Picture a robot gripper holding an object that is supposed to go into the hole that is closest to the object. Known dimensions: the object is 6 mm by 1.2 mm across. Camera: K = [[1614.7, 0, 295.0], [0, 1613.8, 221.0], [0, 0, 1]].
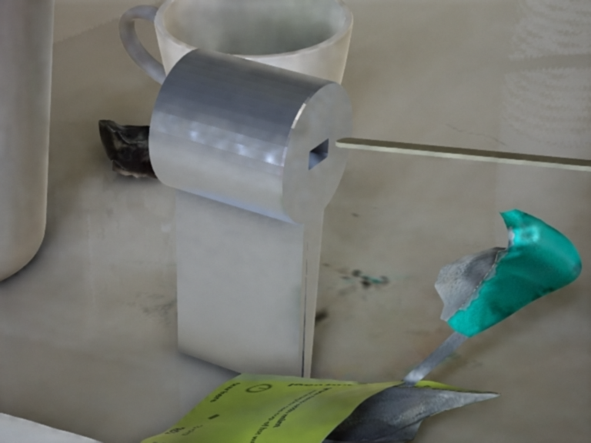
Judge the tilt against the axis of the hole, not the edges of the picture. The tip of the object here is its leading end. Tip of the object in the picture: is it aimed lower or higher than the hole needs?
lower
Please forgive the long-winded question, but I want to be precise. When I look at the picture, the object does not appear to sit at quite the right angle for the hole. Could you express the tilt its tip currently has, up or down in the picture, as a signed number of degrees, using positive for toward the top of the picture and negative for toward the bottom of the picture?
-9°
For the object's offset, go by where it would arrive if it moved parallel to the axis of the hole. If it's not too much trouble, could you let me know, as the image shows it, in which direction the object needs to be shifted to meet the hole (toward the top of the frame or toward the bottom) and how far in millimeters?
Toward the bottom of the frame, 4.2 mm
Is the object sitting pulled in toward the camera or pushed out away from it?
Pulled in toward the camera, 2.9 mm.
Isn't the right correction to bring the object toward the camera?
No
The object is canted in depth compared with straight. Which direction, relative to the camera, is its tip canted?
Away from the camera
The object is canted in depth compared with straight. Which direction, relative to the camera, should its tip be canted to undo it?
Toward the camera
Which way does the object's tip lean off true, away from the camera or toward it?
Away
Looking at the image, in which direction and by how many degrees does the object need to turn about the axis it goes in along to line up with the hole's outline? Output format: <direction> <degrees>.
counterclockwise 8
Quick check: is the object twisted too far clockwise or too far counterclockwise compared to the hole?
clockwise
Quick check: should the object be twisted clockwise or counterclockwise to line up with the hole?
counterclockwise
